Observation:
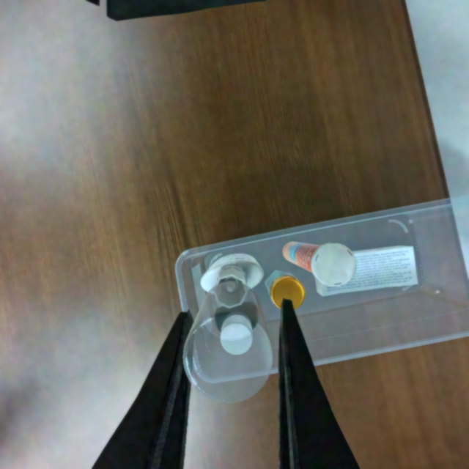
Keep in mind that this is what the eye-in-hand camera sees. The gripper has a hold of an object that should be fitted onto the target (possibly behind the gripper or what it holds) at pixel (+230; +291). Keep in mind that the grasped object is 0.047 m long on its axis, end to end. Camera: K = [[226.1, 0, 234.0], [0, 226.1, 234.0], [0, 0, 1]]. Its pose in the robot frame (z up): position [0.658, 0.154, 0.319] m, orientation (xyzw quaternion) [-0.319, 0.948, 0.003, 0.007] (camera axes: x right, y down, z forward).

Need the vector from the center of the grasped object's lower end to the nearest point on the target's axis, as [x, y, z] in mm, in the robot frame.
[0.3, 3.5, 0.0]
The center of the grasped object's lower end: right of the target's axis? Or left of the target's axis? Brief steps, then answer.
Leading end at (231, 310), target at (230, 291)
Gap along the axis ≈ 51.3 mm
Pushed straight on, it lands at (233, 287)
Its miss has a component of 3.2 px right
Scale that way ≈ 1.32 px/mm
Offset = 3.2 / 1.32 = 2.4 mm
=> right
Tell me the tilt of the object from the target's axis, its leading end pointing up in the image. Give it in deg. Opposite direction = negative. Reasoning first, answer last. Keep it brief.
Leading end at (231, 310)
30 mm back along its center line: (229, 336)
If it were straight, that would be at (229, 336)
The difference has a component of 0.0 px up in the image
At about 2.52 px/mm, that's 0.0 / 2.52 = 0.0 mm
Its rear end leans asin(0.0 / 30) = 0° that way
=> 0
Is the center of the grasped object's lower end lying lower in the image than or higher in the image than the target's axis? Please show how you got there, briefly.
Leading end at (231, 310), target at (230, 291)
Gap along the axis ≈ 51.3 mm
Pushed straight on, it lands at (233, 287)
Its miss has a component of 3.5 px up in the image
Scale that way ≈ 1.32 px/mm
Offset = 3.5 / 1.32 = 2.7 mm
=> higher
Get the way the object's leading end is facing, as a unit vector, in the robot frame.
[0.00, 0.00, -1.00]
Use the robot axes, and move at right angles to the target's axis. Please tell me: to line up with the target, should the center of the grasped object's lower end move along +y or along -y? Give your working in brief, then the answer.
Move right ≈ -2.4 mm, along [-0.80, -0.60, 0.00]
Move down in the image ≈ 2.6 mm, along [-0.60, 0.80, 0.00]
y: -2.4 × -0.6 + 2.6 × 0.8 = 3.5 mm
=> +y
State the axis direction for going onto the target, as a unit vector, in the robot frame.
[0.00, 0.00, -1.00]
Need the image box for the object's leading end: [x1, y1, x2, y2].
[201, 281, 261, 340]
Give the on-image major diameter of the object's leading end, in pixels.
60 px
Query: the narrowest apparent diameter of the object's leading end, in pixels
59 px
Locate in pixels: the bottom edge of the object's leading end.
(231, 340)
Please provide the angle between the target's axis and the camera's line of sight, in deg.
14°
